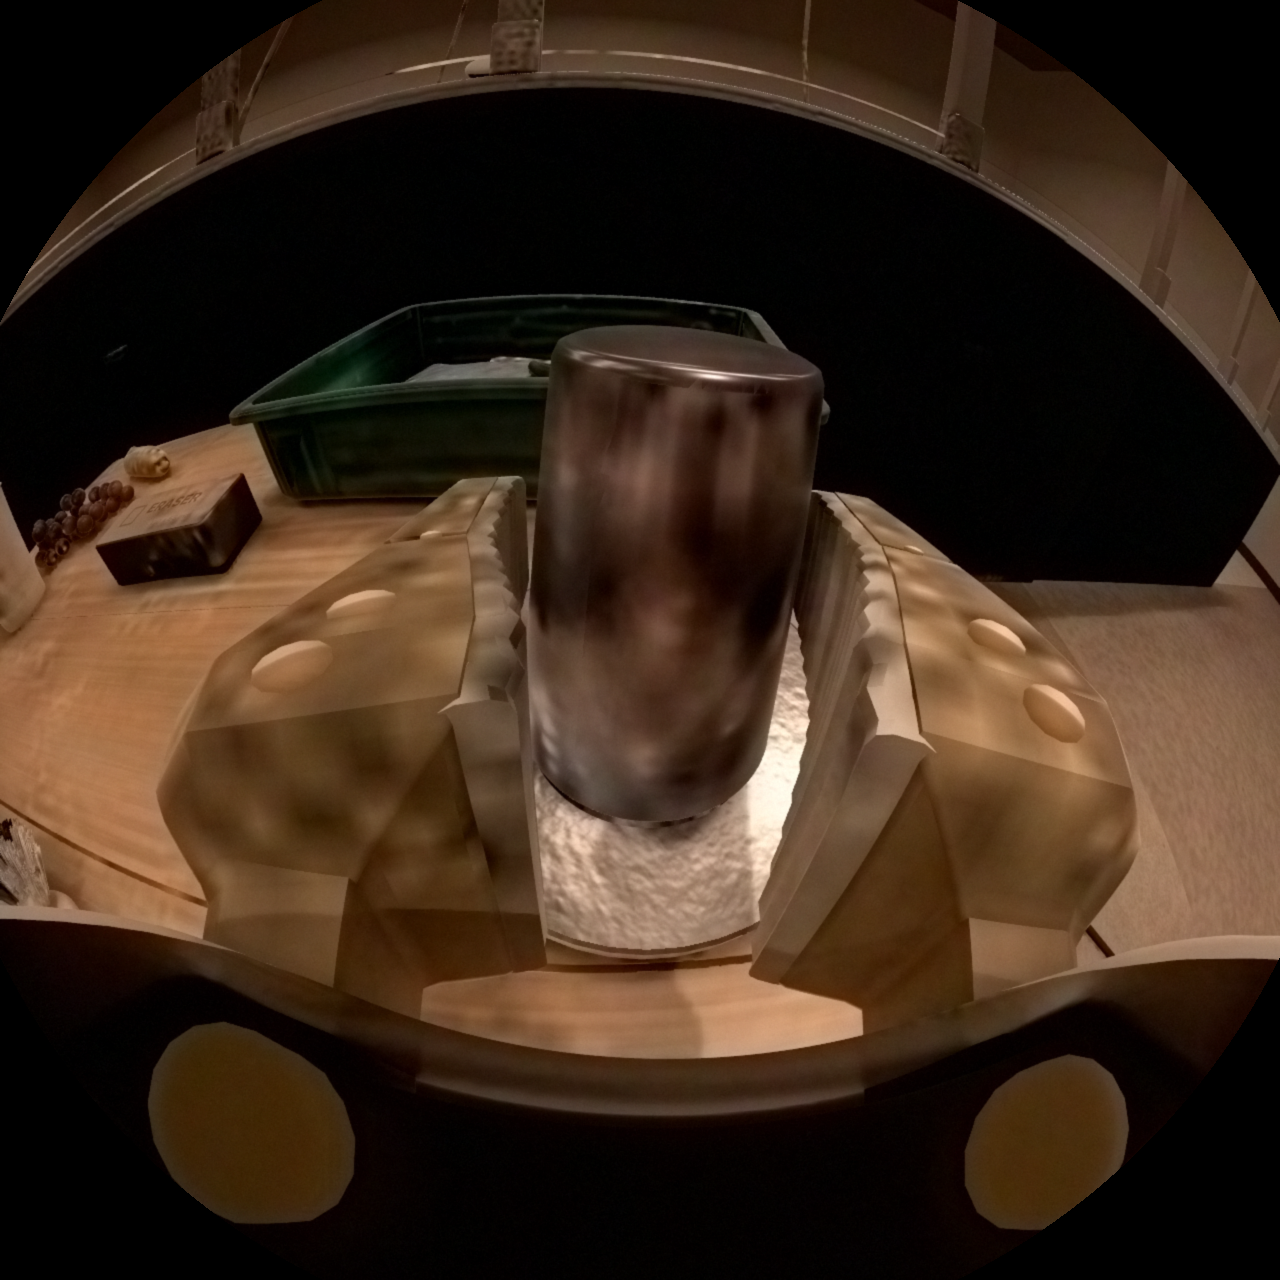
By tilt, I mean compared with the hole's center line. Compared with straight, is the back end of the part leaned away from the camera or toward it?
Away from the camera
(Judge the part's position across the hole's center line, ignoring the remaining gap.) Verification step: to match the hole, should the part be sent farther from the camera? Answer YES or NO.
YES
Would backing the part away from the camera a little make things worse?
No
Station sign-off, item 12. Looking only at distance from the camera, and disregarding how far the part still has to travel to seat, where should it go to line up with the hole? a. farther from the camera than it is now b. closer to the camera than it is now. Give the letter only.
a
